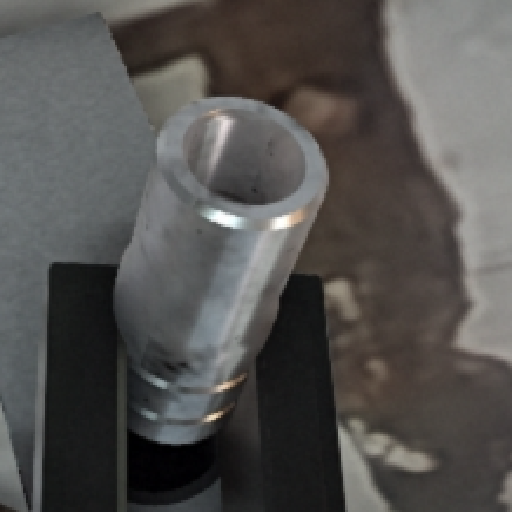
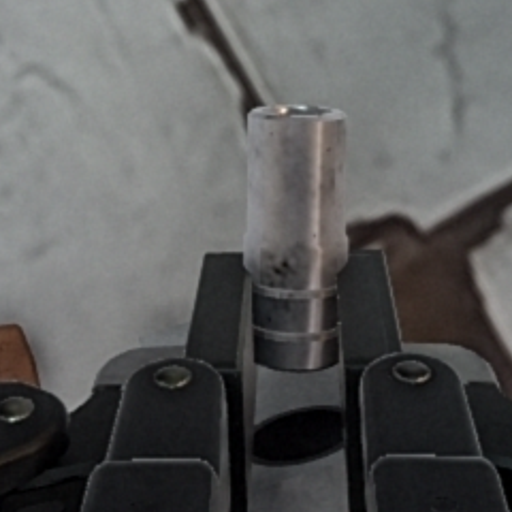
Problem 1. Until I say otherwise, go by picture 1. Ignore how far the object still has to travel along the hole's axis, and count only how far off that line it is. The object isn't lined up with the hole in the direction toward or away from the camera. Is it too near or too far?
Too near

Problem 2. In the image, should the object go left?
Yes

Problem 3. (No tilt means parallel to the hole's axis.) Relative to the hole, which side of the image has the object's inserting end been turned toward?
Left

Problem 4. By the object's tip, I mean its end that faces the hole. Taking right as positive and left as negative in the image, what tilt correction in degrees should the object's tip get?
13°
